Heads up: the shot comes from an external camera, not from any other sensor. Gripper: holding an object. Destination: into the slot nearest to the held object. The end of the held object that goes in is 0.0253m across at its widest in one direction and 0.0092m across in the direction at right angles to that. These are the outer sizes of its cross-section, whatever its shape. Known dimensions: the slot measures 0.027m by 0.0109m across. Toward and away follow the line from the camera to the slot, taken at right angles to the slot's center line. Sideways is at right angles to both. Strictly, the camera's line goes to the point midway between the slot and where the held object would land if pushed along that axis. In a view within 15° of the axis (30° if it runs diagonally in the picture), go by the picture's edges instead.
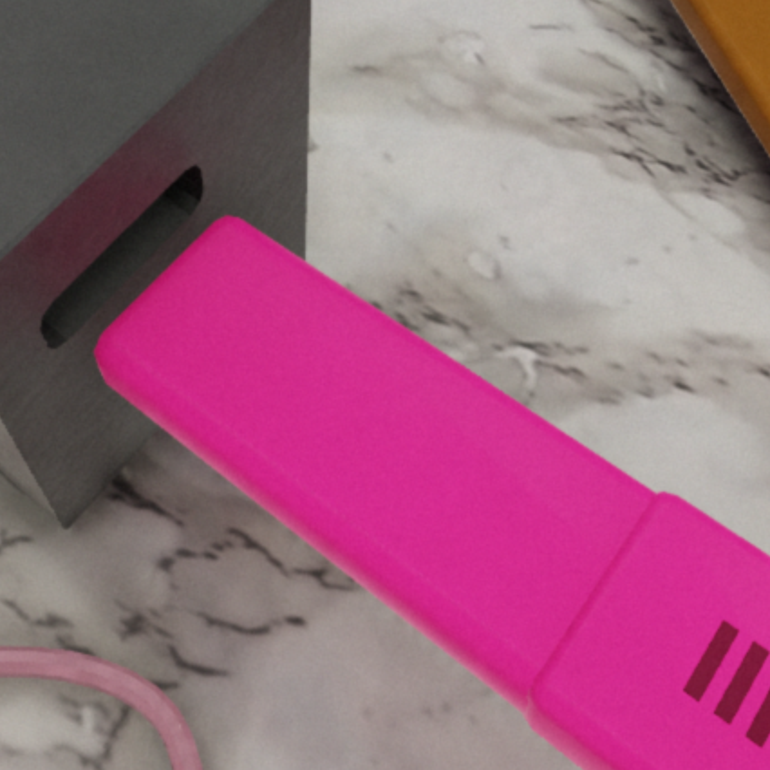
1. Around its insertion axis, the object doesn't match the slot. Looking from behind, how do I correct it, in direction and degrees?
Counter-clockwise by 4°
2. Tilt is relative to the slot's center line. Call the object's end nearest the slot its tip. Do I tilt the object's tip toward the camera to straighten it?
Yes.
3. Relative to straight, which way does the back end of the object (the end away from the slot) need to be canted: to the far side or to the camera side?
Far side
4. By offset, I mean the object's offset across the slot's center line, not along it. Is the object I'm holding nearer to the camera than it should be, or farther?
It's farther than it should be.
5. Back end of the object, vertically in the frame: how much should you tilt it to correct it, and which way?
2°, down
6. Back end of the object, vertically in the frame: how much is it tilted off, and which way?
2°, up
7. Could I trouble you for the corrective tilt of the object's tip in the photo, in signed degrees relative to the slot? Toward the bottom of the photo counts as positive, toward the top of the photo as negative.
-2°
